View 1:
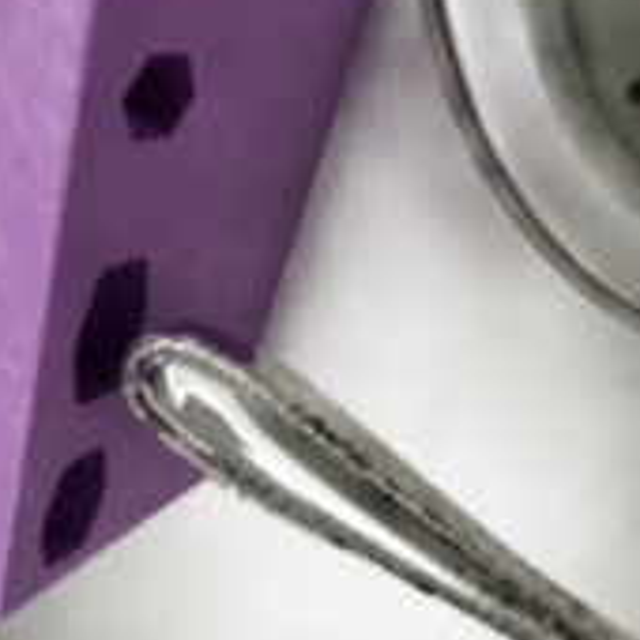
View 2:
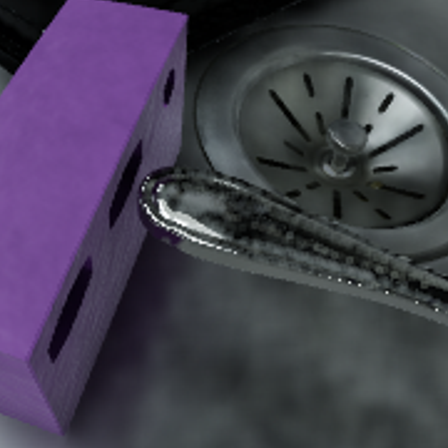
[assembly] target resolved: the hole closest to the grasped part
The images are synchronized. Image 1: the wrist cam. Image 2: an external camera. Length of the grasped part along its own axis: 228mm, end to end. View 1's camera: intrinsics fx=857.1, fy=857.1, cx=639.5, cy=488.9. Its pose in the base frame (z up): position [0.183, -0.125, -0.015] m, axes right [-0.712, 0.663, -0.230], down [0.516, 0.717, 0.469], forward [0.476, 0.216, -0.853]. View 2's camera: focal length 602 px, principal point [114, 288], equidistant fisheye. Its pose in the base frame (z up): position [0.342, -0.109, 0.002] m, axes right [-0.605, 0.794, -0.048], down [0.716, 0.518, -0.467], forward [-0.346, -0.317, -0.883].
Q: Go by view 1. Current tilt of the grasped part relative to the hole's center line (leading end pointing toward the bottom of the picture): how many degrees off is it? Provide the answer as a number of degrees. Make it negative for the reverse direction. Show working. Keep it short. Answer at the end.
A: Leading end at [136, 350]
50 mm back along its center line: [449, 555]
If it were straight, that would be at [454, 544]
The difference has a component of 12.2 px toward the bottom of the picture
At about 7.26 px/mm, that's 12.2 / 7.26 = 1.7 mm
Its tail end leans asin(1.7 / 50) = 2° that way, so its leading end points toward the top of the picture
=> -2
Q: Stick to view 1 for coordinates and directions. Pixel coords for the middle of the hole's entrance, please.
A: [111, 333]
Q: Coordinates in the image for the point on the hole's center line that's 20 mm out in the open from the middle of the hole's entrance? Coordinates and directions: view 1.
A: [242, 413]
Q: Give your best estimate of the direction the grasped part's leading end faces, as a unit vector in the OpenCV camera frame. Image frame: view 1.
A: [-0.82, -0.56, -0.11]
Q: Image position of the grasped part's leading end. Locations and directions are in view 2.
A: [139, 190]
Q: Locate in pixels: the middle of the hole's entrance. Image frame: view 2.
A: [126, 182]
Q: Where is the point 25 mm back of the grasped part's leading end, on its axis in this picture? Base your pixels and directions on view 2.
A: [245, 226]
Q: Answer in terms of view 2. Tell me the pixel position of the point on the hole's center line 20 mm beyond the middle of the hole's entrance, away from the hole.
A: [212, 205]
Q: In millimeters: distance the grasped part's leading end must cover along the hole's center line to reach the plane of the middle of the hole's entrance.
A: 3.4 mm
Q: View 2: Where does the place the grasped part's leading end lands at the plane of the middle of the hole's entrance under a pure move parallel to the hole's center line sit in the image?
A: [125, 187]
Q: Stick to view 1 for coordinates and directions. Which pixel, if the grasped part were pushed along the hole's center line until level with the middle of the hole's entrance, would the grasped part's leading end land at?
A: [113, 336]
